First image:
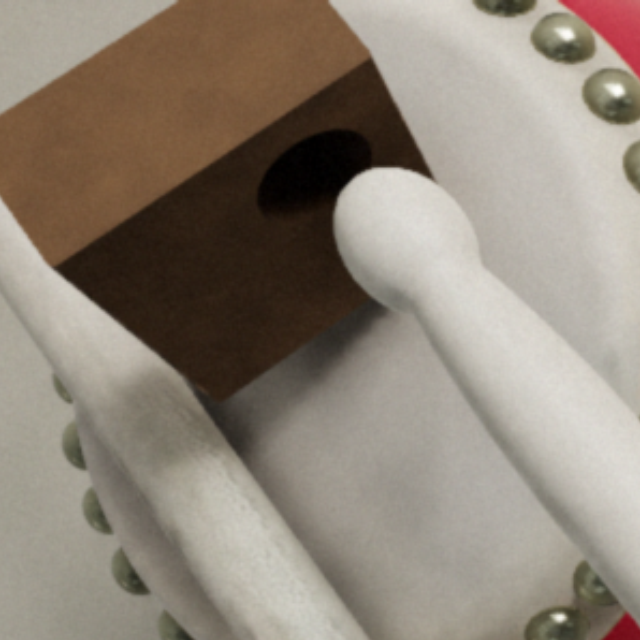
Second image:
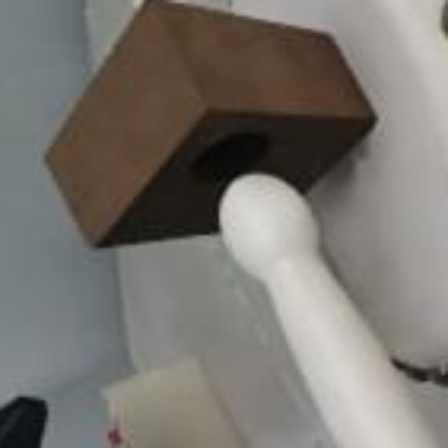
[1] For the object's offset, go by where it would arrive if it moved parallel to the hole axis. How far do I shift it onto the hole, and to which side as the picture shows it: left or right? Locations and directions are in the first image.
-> 4 mm to the left
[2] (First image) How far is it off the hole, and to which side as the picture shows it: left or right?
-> 4 mm to the right
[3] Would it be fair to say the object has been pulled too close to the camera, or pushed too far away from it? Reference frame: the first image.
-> pulled
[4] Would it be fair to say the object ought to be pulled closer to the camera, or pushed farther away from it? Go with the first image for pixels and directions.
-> pushed
